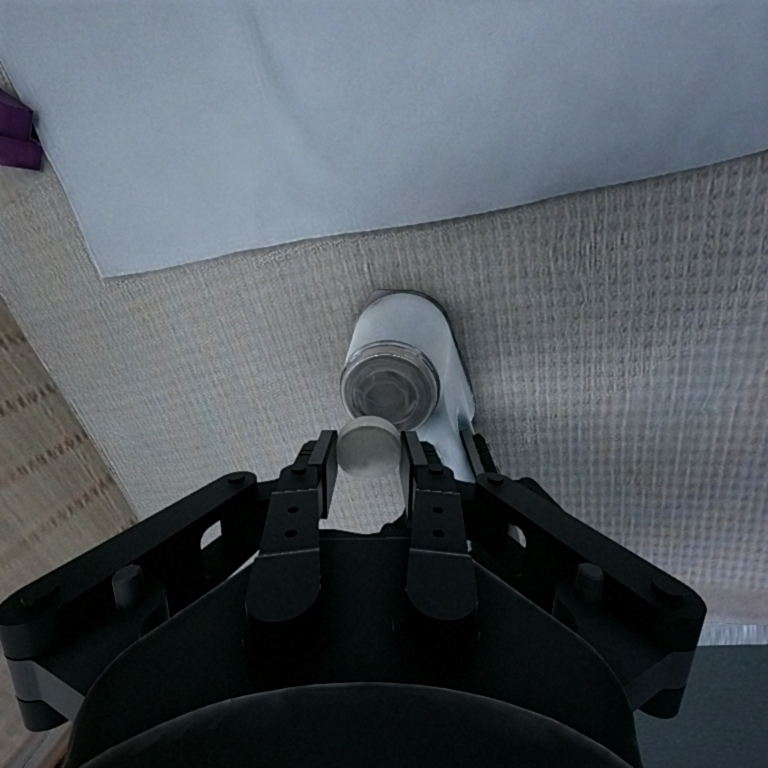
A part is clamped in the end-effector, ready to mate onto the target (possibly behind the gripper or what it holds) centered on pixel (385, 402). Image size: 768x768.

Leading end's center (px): [368, 443]
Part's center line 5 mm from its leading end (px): [368, 450]

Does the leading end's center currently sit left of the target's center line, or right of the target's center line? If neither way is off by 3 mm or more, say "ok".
ok

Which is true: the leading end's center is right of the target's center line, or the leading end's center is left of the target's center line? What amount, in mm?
Left, 2 mm
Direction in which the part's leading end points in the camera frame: [-0.03, -0.42, 0.91]
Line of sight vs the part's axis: 35 degrees

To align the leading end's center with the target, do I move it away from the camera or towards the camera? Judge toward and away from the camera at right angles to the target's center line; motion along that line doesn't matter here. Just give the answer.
Towards

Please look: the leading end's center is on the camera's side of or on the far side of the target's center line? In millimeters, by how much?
Far side, 12 mm
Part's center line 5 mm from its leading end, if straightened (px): [367, 449]
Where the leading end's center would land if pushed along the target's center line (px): [376, 419]

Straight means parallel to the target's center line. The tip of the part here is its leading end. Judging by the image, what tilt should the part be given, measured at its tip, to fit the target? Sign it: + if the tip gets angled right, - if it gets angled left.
10°

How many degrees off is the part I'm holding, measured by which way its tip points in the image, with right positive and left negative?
-10°
